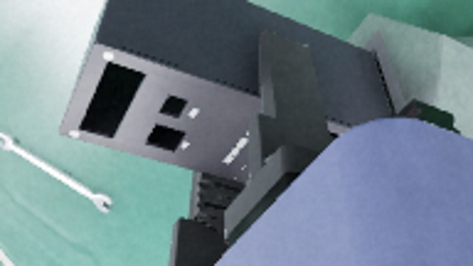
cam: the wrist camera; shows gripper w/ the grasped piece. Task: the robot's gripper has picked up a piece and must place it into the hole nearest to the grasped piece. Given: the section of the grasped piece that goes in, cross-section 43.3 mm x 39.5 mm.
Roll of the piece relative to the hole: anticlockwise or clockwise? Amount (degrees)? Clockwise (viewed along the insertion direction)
1° clockwise
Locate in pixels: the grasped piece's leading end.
x=354, y=129
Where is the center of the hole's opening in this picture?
x=353, y=125
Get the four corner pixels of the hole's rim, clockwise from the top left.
x=374, y=46, x=405, y=141, x=330, y=209, x=314, y=114
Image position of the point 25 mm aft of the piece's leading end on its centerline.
x=296, y=109
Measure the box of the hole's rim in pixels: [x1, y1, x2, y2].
[314, 46, 405, 209]
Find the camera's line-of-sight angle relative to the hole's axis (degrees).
58
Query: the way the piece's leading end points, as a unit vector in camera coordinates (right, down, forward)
[0.88, 0.32, 0.35]
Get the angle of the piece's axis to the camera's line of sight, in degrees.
57
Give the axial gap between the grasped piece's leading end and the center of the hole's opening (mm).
0.4
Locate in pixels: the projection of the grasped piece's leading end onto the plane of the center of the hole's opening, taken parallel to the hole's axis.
x=355, y=129
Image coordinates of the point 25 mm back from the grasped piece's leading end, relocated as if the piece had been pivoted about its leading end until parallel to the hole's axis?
x=296, y=108
